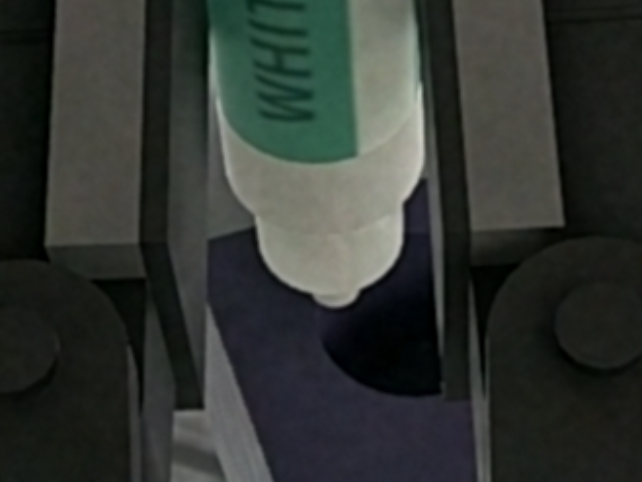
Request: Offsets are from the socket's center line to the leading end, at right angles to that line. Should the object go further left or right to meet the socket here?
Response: right

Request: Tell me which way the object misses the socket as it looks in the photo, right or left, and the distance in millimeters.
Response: Left, 6.3 millimeters
